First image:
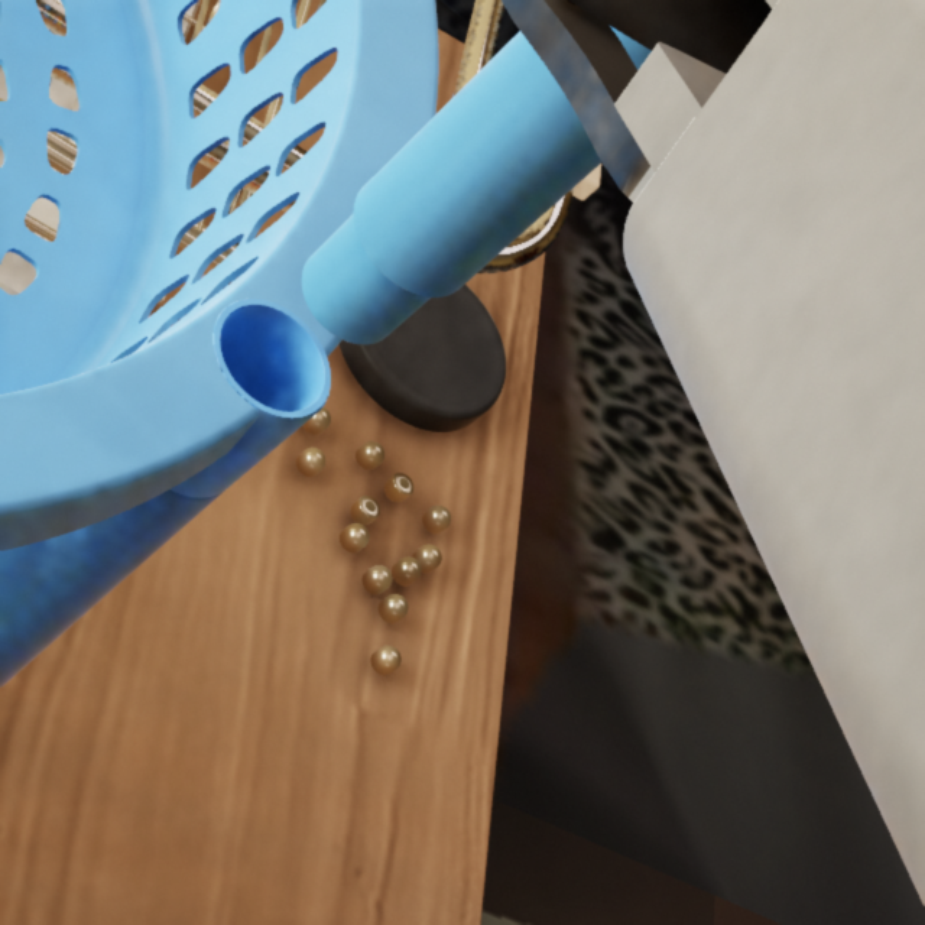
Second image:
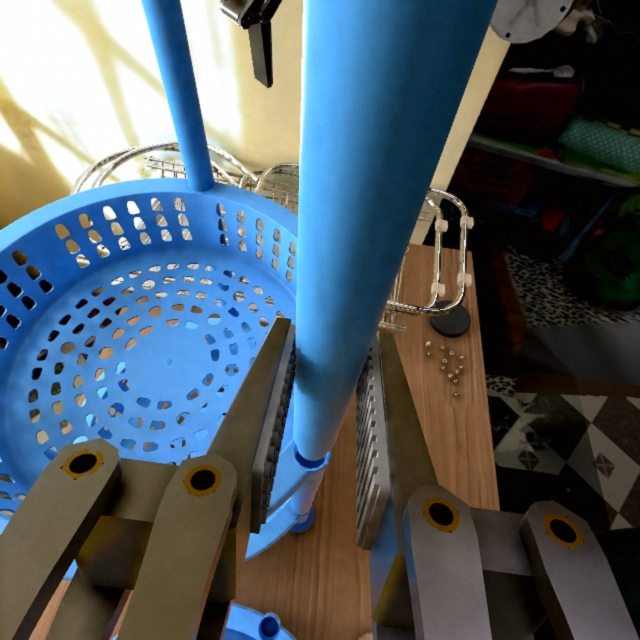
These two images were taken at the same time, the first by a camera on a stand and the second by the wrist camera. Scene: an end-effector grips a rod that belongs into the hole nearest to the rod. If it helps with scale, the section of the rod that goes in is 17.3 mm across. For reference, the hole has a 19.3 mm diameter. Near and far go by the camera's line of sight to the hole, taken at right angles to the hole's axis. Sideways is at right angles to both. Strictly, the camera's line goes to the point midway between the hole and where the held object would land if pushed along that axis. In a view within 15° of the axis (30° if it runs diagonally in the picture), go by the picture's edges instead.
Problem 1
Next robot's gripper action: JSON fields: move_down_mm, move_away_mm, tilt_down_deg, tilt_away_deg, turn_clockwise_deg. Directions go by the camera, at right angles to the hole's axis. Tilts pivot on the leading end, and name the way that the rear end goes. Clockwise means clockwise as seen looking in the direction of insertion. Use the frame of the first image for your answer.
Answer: {"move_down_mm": -1.1, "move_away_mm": 1.7, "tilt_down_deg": 0, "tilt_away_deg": 0, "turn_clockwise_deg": 0}
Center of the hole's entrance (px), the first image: (273, 357)
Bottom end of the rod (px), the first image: (346, 298)
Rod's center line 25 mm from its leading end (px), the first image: (436, 214)
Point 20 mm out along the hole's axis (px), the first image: (339, 296)
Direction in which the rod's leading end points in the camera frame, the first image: [-0.57, 0.46, 0.68]
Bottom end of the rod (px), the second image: (313, 444)
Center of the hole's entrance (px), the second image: (311, 450)
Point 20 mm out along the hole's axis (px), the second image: (313, 441)
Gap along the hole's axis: 22.3 mm
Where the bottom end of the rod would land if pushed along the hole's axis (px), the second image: (311, 454)
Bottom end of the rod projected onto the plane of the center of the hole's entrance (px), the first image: (272, 367)
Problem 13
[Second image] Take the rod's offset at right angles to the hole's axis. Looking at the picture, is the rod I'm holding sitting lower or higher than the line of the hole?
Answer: lower
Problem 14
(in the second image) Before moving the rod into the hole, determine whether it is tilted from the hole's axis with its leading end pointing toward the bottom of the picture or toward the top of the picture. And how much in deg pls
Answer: 0°
